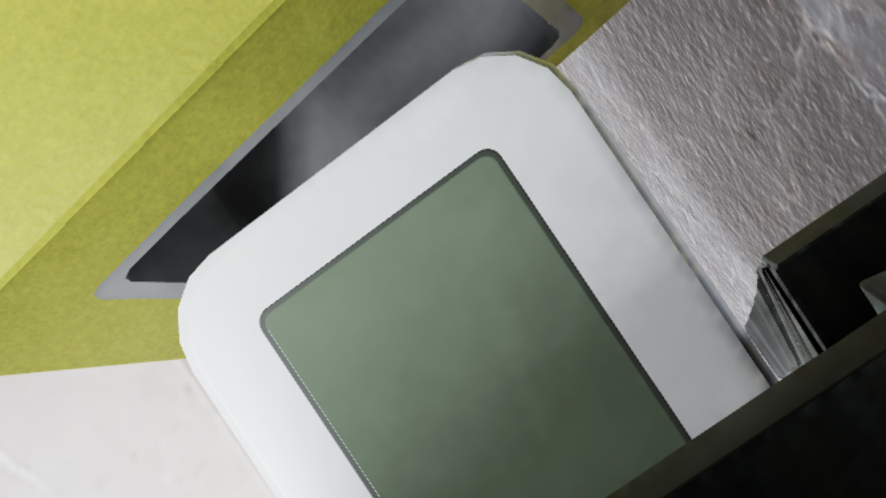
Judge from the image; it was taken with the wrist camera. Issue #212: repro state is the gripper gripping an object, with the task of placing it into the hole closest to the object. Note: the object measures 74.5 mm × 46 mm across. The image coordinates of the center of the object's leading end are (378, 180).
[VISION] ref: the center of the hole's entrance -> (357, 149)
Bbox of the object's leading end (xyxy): [173, 39, 545, 282]

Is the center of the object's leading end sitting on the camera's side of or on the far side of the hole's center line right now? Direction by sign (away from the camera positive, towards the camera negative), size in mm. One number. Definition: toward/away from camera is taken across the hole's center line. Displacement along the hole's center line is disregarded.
+1

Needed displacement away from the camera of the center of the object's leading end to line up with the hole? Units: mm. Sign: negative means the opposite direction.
-1
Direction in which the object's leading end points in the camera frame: [-0.56, -0.83, 0.01]
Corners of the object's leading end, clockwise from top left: (173, 274), (482, 39), (545, 104), (303, 282)
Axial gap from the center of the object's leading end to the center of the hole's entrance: 6 mm

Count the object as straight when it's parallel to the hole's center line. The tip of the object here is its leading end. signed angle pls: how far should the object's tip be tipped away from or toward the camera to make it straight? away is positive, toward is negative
+4°

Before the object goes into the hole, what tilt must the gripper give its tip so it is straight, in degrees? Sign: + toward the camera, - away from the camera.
-4°

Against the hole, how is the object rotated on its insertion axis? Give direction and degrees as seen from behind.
Clockwise 7°

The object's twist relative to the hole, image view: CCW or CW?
CW
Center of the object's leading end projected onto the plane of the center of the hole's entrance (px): (357, 151)
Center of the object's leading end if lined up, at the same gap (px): (378, 178)

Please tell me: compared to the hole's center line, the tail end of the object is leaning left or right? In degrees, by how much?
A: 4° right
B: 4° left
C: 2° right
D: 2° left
D

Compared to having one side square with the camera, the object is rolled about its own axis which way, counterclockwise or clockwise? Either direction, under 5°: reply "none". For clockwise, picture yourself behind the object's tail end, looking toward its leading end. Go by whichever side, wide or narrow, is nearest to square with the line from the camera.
Counterclockwise
